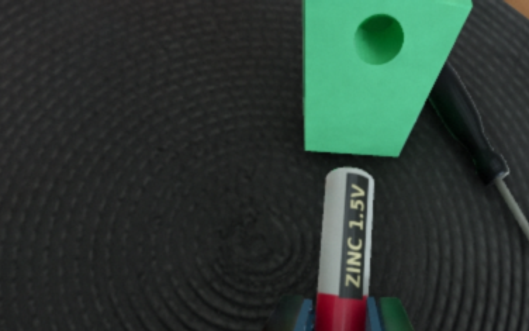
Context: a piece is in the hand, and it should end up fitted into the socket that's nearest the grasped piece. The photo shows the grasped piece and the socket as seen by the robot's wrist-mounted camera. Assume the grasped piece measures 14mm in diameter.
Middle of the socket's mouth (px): [378, 41]
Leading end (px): [350, 177]
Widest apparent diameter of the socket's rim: 53 px
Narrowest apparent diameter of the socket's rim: 48 px
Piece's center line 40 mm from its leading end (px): [341, 313]
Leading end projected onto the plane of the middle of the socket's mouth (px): [343, 69]

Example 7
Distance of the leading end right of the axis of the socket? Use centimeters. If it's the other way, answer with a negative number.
-1.12

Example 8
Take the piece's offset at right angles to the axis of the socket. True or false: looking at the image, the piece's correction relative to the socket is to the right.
True

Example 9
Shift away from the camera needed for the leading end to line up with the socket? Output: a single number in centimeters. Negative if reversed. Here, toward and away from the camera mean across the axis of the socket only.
-0.77

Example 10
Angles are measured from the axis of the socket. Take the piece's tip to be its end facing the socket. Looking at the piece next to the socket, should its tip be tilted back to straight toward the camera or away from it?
Its tip should be tilted back away from the camera.

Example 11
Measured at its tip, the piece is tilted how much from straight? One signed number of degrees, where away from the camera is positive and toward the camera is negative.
-2°

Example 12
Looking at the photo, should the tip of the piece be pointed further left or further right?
It should be pointed further left.

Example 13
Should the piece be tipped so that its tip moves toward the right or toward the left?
Its tip should move toward the left.
